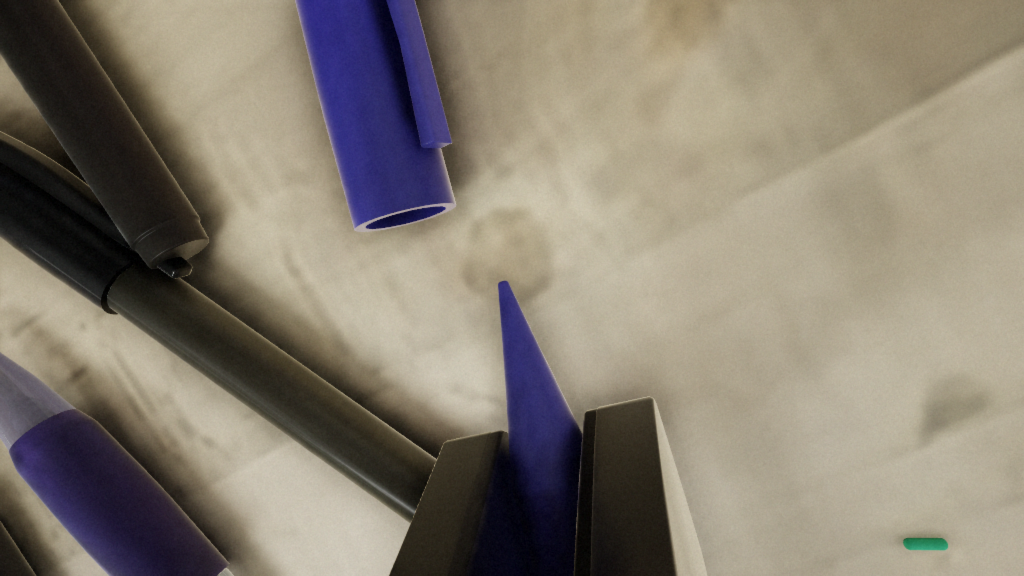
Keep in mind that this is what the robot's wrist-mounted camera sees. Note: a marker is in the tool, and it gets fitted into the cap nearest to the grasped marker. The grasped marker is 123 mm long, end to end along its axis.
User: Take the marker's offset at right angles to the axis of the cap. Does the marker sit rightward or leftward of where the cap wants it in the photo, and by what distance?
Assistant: Rightward, 8.2 mm
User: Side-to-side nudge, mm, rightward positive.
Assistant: -8.2 mm
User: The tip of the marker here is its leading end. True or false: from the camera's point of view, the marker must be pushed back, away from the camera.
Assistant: True
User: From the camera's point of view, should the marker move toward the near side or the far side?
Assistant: Toward the far side.
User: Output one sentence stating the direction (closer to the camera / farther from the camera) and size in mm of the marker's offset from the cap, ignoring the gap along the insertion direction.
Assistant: The marker is 8.1 mm closer to the camera.
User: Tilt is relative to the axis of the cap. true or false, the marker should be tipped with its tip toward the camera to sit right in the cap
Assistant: true
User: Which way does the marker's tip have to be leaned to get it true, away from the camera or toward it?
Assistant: Toward
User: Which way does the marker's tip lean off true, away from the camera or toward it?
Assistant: Away
